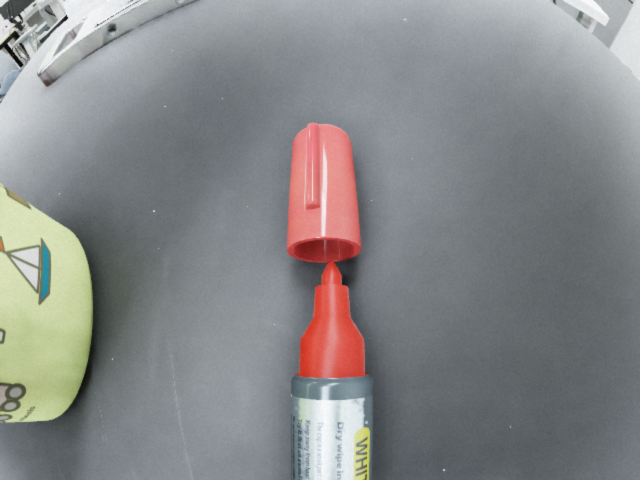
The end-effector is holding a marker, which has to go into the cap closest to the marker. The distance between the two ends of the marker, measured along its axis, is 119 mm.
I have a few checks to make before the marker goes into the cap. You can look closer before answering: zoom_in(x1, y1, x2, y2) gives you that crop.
zoom_in(260, 230, 440, 410)
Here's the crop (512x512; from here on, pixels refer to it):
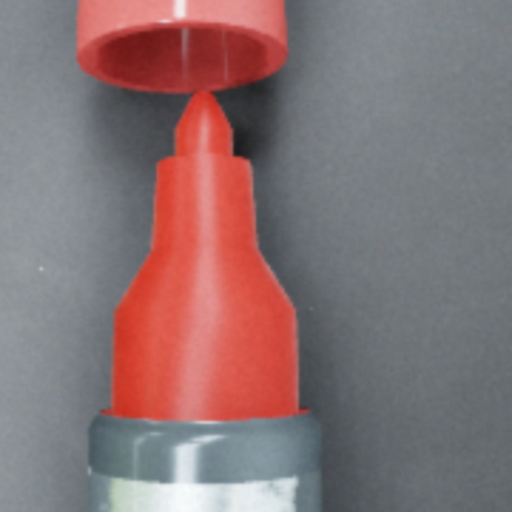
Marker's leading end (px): (203, 91)
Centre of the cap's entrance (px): (182, 61)
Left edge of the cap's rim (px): (93, 63)
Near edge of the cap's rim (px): (180, 28)
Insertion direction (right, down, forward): [-0.01, -0.93, 0.37]
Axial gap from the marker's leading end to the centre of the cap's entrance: 2.7 mm
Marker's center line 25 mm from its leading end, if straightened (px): (209, 396)
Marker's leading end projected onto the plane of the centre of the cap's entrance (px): (202, 60)

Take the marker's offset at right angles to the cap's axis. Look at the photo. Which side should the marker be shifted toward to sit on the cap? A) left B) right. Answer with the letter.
A

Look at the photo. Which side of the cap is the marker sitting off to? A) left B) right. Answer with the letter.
B

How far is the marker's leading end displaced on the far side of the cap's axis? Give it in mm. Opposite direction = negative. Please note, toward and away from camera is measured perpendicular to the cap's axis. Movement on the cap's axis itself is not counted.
-0.2
